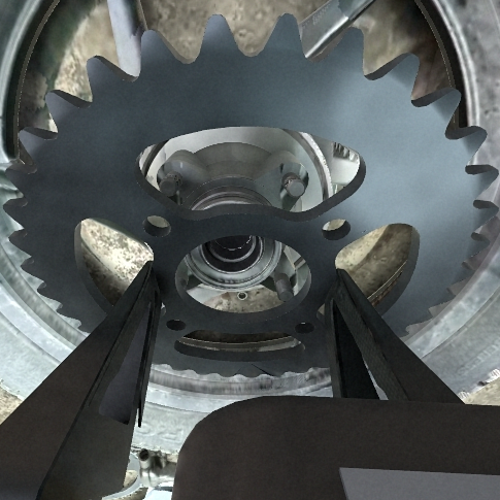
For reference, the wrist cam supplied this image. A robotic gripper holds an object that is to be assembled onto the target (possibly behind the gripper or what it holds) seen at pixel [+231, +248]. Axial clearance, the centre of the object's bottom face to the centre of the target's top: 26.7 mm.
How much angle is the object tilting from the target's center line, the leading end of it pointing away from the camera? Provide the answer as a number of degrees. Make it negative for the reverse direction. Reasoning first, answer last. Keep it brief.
If it were straight, the object would be seen about 33° from end-on
It's seen about 49° from end-on
Its tail end leans 49 - 33 = 16° away from the camera, so its leading end points toward the camera
=> -16
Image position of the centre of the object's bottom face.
(242, 275)
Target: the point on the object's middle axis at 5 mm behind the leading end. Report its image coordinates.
(242, 283)
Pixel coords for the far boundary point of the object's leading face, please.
(243, 370)
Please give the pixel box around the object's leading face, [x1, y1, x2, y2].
[13, 16, 488, 370]
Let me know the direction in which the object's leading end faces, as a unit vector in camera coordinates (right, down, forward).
[0.02, -0.62, 0.78]
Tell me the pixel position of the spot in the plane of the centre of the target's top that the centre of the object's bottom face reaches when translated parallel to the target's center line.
(240, 248)
